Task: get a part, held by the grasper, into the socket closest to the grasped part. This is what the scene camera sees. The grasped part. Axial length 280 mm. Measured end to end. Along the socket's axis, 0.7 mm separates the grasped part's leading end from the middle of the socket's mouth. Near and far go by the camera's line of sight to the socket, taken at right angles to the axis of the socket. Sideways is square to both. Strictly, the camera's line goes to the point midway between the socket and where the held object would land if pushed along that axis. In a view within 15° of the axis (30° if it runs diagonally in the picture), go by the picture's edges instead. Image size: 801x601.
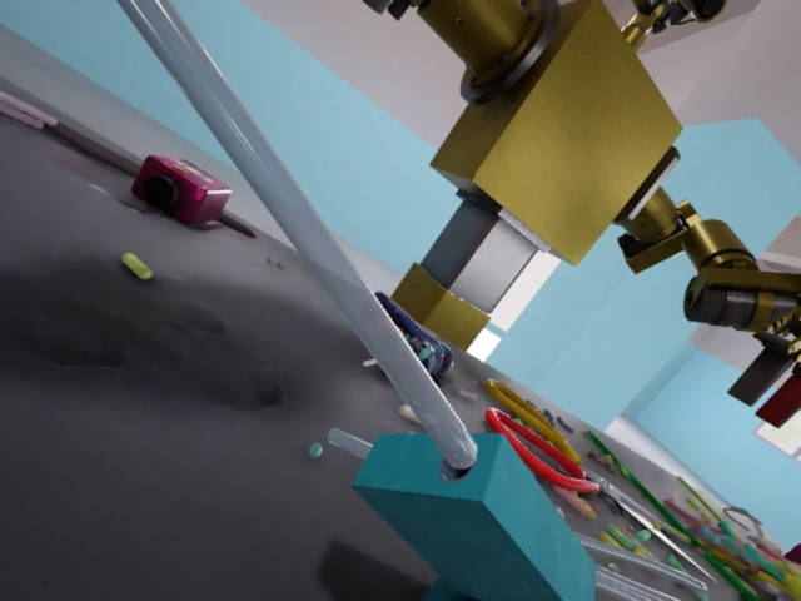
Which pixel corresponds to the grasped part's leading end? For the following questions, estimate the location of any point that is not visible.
(468,461)
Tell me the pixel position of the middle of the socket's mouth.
(457,462)
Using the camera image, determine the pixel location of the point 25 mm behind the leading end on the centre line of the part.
(403,368)
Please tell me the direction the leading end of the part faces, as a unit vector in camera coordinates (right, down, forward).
[0.54, 0.81, 0.23]
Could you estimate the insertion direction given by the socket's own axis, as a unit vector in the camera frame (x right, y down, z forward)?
[0.55, 0.76, 0.34]
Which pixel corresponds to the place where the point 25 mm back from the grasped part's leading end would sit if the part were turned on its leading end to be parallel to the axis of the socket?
(402,378)
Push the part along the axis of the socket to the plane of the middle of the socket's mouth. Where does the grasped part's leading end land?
(470,463)
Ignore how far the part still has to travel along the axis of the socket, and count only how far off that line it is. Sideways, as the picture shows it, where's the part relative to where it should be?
Too far right
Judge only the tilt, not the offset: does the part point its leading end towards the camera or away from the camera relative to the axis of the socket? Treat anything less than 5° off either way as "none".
towards
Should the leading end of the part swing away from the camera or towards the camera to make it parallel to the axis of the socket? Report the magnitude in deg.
7° away
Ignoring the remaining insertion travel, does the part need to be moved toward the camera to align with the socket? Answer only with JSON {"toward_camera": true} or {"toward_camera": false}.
{"toward_camera": false}
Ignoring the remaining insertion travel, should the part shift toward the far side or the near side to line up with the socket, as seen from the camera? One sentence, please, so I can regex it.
It should shift toward the far side.
